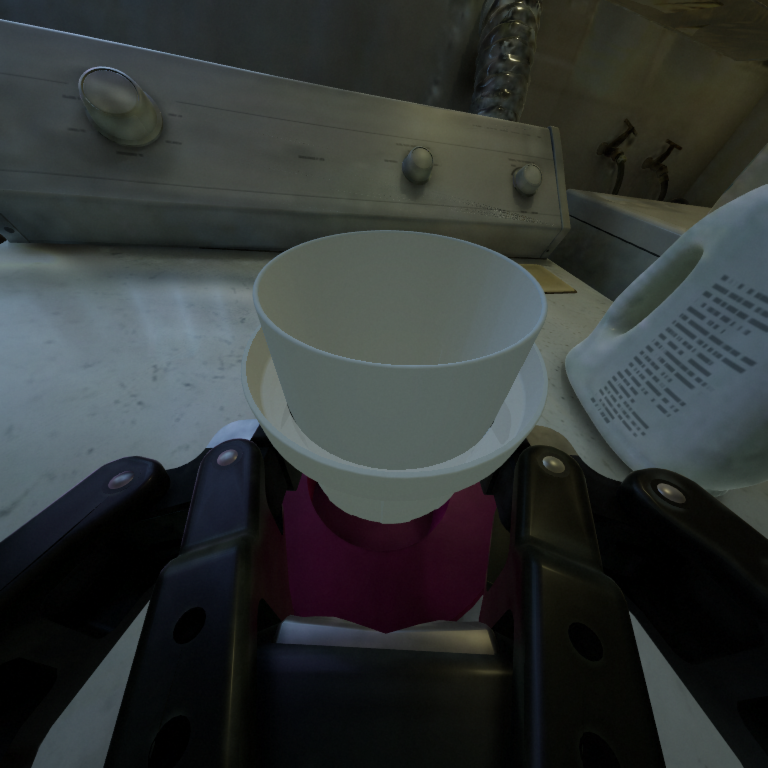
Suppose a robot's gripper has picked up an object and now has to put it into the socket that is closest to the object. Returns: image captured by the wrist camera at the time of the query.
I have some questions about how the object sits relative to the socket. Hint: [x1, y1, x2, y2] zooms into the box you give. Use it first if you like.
[170, 180, 620, 630]
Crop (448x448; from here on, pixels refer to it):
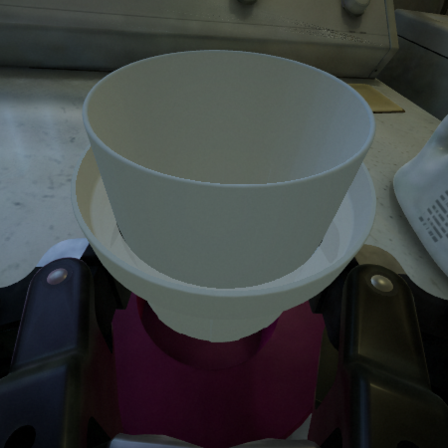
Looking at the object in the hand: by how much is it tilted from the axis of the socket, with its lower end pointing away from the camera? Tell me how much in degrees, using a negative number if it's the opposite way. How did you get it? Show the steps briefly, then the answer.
If it were straight, the object would be seen about 33° from end-on
It's seen about 32° from end-on
Its back end leans 33 - 32 = 1° towards the camera, so its lower end points away from the camera
Final answer: +1
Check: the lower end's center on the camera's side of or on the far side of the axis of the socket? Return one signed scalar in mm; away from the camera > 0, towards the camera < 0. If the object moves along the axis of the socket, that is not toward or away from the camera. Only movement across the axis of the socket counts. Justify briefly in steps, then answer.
Lower end at [216, 261], socket at [210, 287]
Gap along the axis ≈ 30.1 mm
Pushed straight in, it lands at [207, 296]
Its miss has a component of 9.1 px towards the camera
Scale that way ≈ 2.01 px/mm
Offset = 9.1 / 2.01 = 4.5 mm
Final answer: -4.5
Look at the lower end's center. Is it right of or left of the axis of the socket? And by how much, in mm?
0.0 mm
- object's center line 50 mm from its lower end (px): [224, 153]
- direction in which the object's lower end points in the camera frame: [-0.03, 0.70, 0.72]
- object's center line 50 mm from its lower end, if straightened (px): [243, 153]
